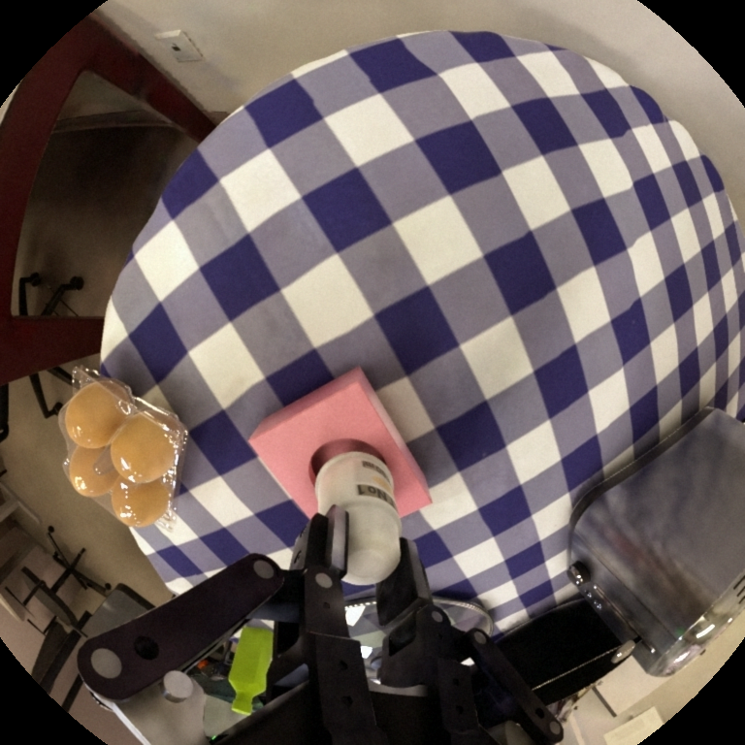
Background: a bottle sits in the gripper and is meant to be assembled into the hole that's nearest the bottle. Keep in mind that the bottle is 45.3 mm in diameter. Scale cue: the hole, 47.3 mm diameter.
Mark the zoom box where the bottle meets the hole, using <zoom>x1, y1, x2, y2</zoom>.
<zoom>200, 410, 460, 670</zoom>
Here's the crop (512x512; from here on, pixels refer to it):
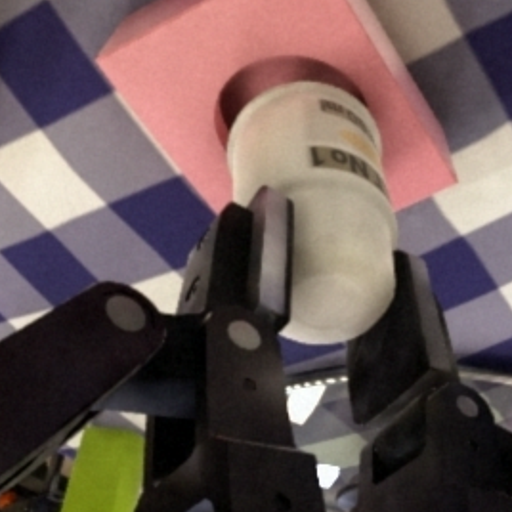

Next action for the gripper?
Swing the bottle's rear end 4° to the left and 11° further from the camera, pivoting on its leading end. Move the bottle 4 mm to the left and 6 mm nearer to the camera. Then slide it straight in.

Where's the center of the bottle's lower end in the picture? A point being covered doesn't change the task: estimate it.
[304, 151]

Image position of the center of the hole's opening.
[291, 123]

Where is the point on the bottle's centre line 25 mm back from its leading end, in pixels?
[309, 192]

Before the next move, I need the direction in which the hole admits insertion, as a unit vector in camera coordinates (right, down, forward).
[-0.02, -0.26, 0.96]

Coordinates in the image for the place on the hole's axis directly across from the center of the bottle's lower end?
[290, 135]

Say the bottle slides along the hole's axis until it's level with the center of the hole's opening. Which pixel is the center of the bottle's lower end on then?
[304, 139]

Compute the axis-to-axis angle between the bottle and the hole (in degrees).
11
